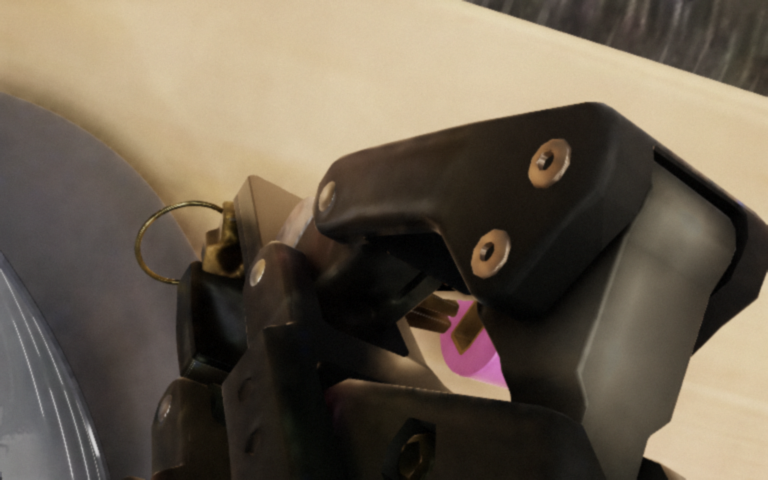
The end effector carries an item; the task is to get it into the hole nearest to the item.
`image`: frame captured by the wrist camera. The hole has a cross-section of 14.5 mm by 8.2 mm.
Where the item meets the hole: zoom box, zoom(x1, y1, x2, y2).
zoom(410, 240, 560, 390)
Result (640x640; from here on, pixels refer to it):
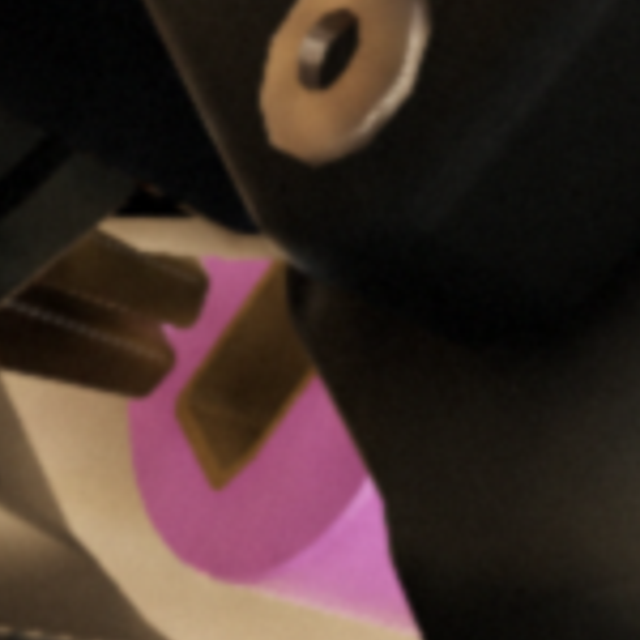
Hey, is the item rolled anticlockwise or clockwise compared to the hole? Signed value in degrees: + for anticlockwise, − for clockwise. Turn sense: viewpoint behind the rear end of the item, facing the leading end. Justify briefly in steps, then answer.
Across its leading end, its midline runs from (135, 376) to (218, 264)
Matched to the hole, that would run from (135, 378) to (217, 262)
So it's rolled about 2° clockwise
Answer: -2
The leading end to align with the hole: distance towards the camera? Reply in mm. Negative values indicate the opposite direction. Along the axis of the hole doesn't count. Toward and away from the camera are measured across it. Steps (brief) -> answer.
Leading end at (176, 320), hole at (267, 353)
Gap along the axis ≈ 8.9 mm
Pushed straight in, it lands at (290, 358)
Its miss has a component of 23.9 px nearer to the camera
Scale that way ≈ 9.75 px/mm
Offset = 23.9 / 9.75 = 2.5 mm
Answer: -2.5
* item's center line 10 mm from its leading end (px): (40, 276)
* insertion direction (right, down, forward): [0.83, 0.30, 0.47]
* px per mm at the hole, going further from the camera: 9.6
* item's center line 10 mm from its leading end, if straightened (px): (40, 276)
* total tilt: 1°
